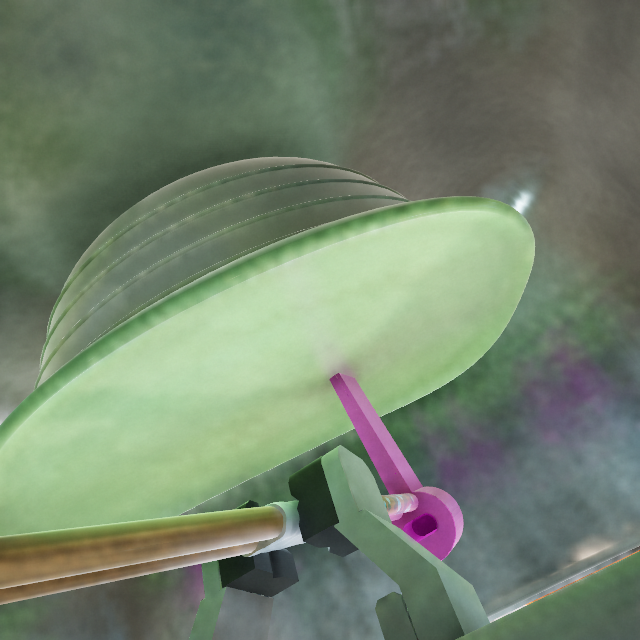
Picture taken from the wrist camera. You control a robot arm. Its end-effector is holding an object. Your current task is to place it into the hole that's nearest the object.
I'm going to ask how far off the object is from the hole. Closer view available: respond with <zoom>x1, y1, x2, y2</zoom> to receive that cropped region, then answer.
<zoom>350, 450, 460, 560</zoom>
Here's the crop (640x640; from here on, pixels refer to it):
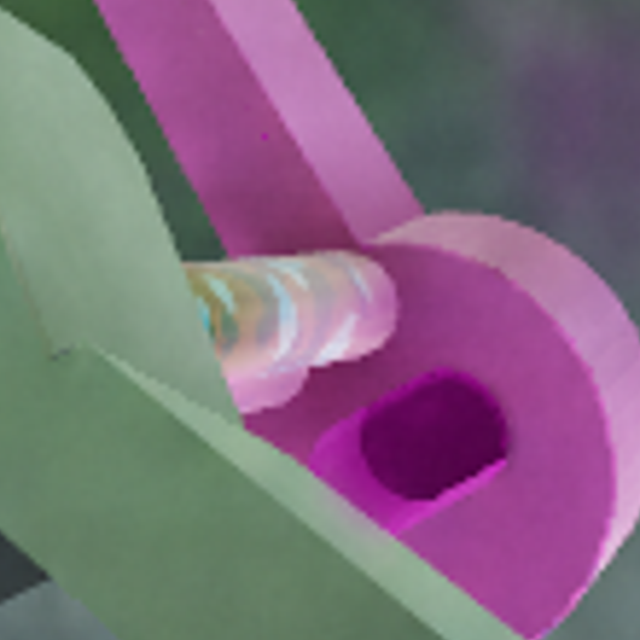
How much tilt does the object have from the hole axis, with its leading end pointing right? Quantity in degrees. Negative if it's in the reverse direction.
+2
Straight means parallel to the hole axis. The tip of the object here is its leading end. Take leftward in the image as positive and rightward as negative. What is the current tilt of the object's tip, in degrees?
-2°
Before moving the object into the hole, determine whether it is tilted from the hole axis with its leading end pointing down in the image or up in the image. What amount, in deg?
Down, 4°
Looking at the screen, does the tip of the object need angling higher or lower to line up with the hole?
Higher
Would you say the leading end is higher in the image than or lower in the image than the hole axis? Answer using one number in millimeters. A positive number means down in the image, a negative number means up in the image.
-8.2
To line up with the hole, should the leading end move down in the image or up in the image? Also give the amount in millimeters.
Down, 8.2 mm
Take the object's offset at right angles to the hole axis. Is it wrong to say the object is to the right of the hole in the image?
Yes
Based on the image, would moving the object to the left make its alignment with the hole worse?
Yes
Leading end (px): (311, 328)
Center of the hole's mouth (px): (408, 454)
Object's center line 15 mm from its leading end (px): (251, 337)
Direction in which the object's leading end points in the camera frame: [0.40, 0.27, 0.87]
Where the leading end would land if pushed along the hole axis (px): (315, 325)
